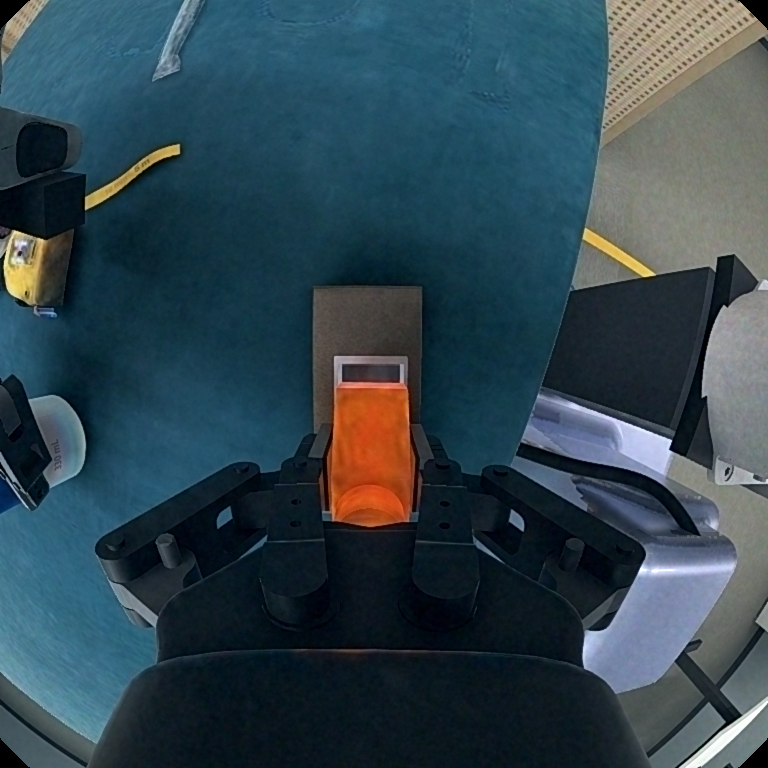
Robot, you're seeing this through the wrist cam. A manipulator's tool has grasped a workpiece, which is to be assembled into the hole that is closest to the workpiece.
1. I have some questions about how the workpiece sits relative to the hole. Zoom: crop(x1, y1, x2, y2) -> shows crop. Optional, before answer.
crop(230, 310, 490, 570)
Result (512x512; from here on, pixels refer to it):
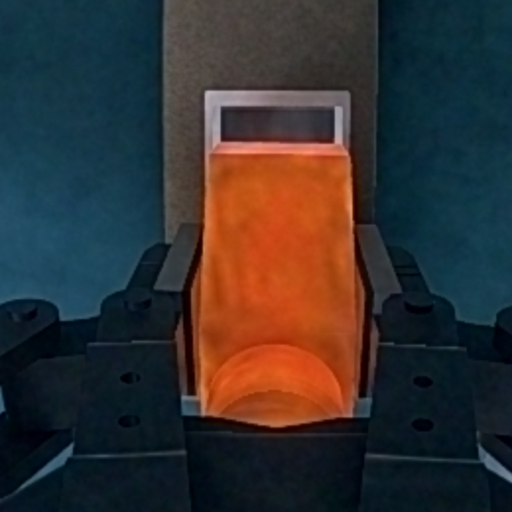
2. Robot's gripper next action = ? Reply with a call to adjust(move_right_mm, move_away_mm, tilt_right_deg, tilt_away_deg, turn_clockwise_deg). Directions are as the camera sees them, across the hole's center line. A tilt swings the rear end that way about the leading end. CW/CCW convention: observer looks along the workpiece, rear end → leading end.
adjust(-0.4, -8.0, 0, 0, 0)
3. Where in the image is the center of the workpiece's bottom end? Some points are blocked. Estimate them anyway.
(278, 268)
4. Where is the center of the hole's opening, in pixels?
(277, 235)
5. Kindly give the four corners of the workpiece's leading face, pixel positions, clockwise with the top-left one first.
(216, 141), (342, 143), (335, 382), (219, 381)
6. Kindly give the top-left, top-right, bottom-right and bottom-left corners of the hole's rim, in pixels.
(212, 105), (342, 106), (337, 353), (217, 353)
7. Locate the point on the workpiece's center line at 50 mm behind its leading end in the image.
(277, 352)
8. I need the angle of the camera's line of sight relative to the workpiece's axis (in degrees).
17°
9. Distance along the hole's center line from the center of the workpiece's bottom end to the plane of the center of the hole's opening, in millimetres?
Can't tell exactly when looking along the axis: roughly 0 to 11 mm. A look from the side would help.
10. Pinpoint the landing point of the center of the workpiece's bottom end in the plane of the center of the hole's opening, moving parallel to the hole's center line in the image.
(278, 267)
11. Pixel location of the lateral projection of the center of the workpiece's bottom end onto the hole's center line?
(277, 237)
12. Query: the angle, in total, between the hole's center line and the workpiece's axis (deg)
0°
